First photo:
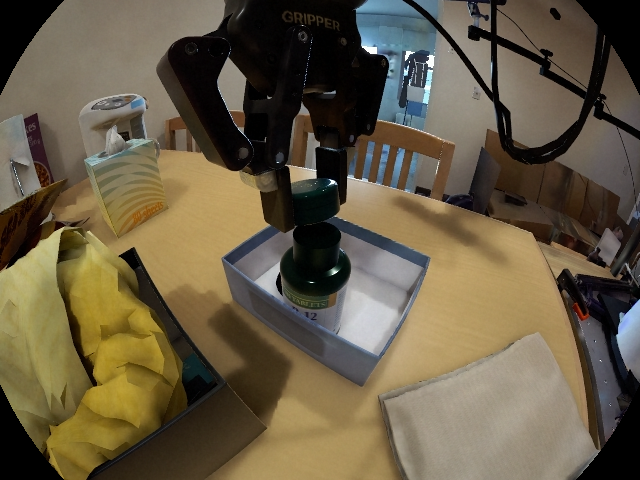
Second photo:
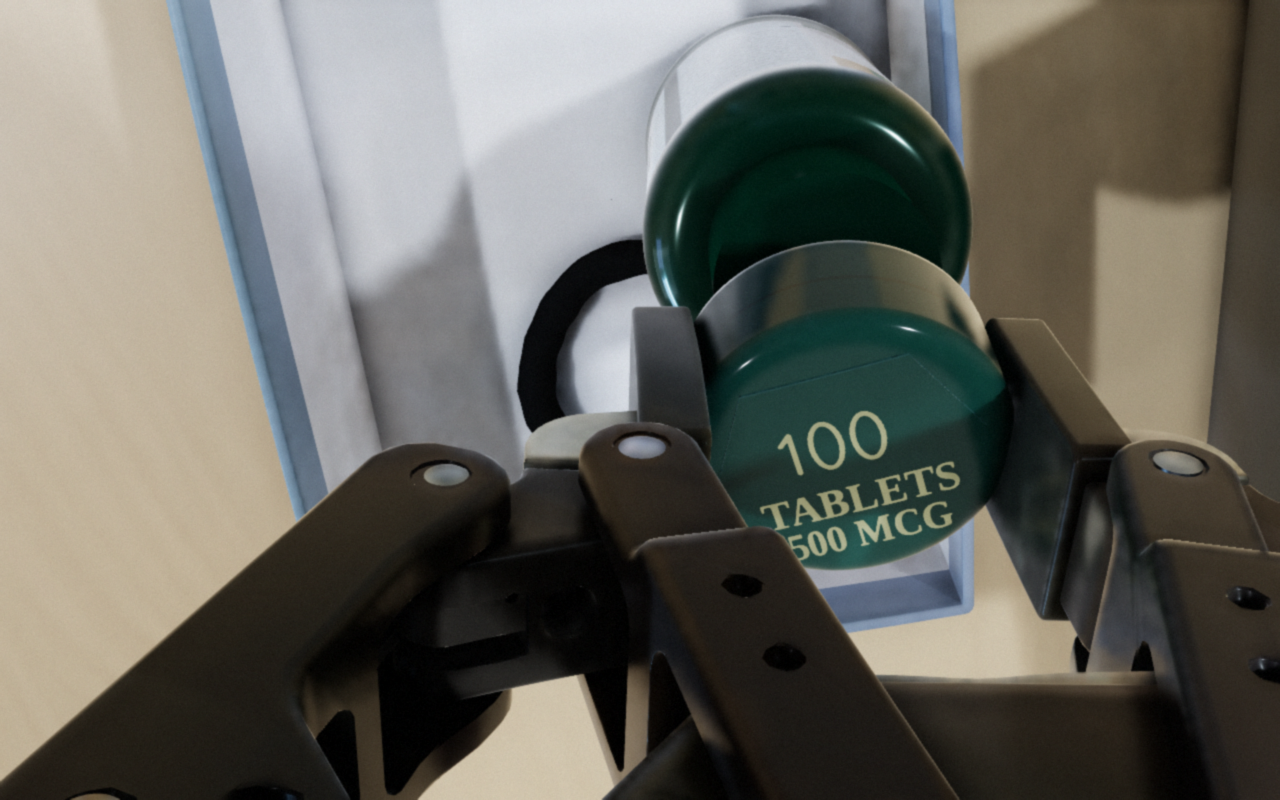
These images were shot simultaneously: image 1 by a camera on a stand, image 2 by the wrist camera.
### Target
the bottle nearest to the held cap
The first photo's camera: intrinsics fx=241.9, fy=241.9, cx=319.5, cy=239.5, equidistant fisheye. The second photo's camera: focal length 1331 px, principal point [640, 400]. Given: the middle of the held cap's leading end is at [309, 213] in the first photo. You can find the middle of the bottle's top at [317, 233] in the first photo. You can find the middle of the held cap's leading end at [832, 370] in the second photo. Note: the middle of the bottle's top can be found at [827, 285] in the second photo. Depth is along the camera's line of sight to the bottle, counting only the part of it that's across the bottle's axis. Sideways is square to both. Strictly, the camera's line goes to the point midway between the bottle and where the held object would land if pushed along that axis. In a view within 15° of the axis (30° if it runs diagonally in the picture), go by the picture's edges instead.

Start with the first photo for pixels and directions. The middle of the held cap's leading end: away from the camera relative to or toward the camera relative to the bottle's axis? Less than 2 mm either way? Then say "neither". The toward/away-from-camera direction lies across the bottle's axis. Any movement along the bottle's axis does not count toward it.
Away

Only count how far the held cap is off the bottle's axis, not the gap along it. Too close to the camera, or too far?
Too far.

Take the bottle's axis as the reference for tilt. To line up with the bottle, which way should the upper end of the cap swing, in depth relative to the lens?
Toward the lens

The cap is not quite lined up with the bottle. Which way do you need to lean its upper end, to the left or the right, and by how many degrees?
To the right, 11°
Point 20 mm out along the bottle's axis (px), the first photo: [318, 206]
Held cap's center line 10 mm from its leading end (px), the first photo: [306, 198]
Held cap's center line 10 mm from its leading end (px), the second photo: [841, 417]
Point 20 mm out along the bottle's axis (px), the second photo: [846, 333]
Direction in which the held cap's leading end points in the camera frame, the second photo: [0.00, -0.60, 0.80]
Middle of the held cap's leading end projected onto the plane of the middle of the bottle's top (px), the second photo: [821, 340]
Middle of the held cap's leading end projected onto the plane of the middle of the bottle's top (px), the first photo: [308, 228]

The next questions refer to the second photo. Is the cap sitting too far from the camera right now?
Yes

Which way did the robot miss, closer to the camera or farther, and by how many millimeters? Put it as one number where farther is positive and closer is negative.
+7.1 mm

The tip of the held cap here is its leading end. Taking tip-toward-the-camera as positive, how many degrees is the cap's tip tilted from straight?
14 degrees

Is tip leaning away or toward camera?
toward

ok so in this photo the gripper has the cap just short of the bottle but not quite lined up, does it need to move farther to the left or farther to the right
farther to the right

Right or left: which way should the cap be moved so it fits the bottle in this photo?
right
